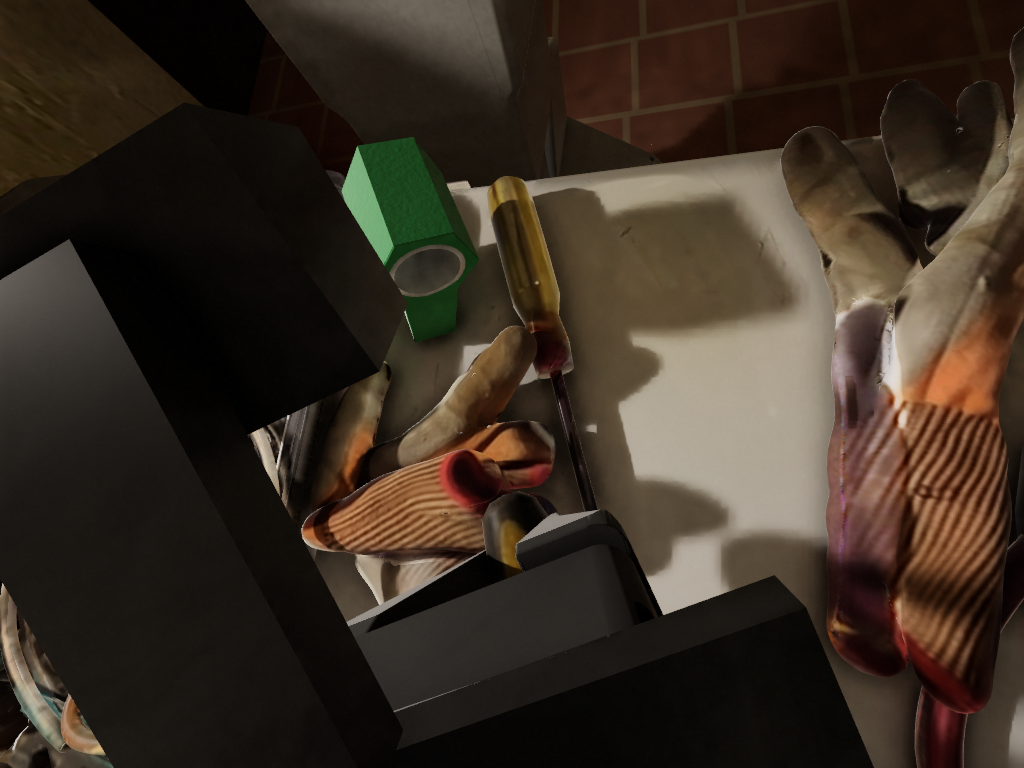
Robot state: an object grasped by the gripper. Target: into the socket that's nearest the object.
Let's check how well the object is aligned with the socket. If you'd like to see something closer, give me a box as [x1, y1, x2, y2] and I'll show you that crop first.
[220, 170, 660, 610]
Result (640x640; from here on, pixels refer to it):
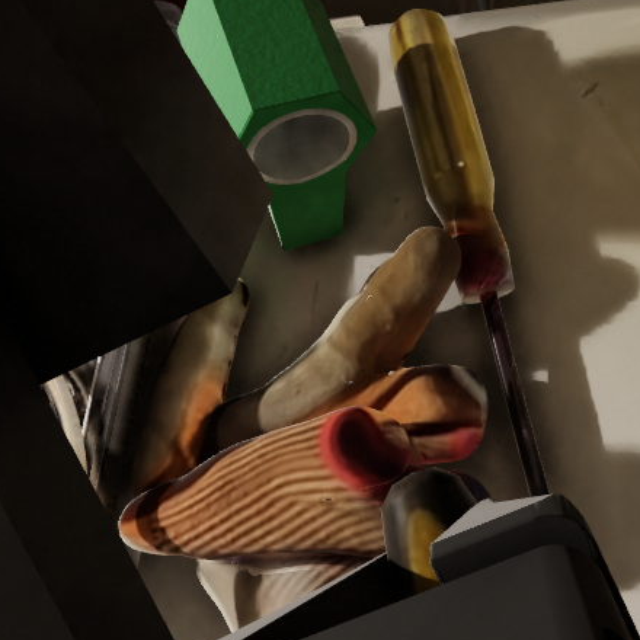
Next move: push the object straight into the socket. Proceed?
Not yet. Move the object 3.6 mm right and 5.5 mm toward the camera. Then guide it straight in.
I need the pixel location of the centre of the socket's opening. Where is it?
(302, 149)
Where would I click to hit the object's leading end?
(412, 472)
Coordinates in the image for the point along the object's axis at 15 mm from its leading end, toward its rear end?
(434, 530)
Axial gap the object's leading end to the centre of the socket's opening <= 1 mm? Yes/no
no
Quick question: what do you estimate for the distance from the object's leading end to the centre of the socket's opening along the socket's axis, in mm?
99.1 mm
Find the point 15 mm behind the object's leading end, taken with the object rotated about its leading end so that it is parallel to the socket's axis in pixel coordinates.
(433, 530)
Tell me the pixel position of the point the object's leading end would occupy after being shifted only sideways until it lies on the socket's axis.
(424, 466)
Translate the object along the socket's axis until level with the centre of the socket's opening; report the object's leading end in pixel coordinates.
(295, 163)
